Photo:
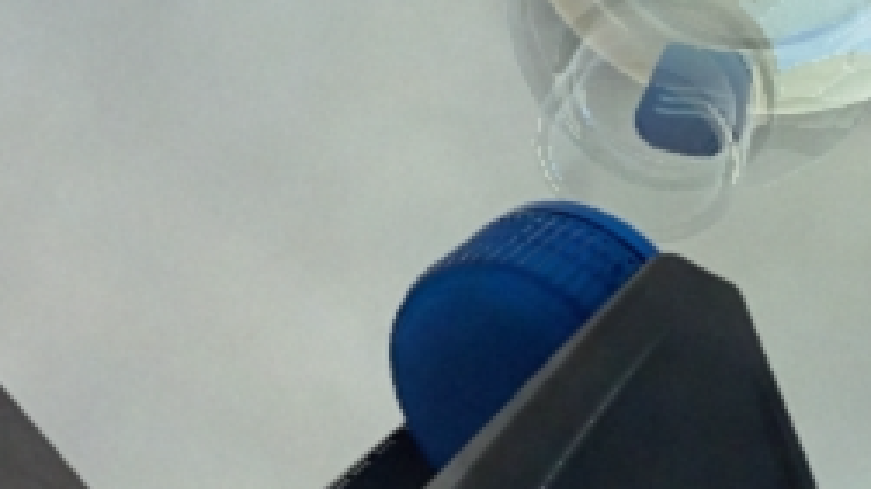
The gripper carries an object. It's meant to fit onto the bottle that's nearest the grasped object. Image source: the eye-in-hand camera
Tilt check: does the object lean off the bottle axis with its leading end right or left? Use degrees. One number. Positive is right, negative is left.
+15
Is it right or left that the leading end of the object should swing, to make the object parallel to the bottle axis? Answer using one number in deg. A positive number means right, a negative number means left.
-15
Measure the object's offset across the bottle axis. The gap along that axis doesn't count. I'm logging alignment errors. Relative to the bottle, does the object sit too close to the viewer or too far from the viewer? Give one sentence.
It sits too far from the viewer.
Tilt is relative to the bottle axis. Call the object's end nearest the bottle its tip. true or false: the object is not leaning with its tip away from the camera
false
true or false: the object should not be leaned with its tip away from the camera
true
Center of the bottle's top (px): [633, 159]
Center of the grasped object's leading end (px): [580, 326]
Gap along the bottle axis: 1.44 cm
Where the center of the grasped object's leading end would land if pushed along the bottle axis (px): [611, 246]
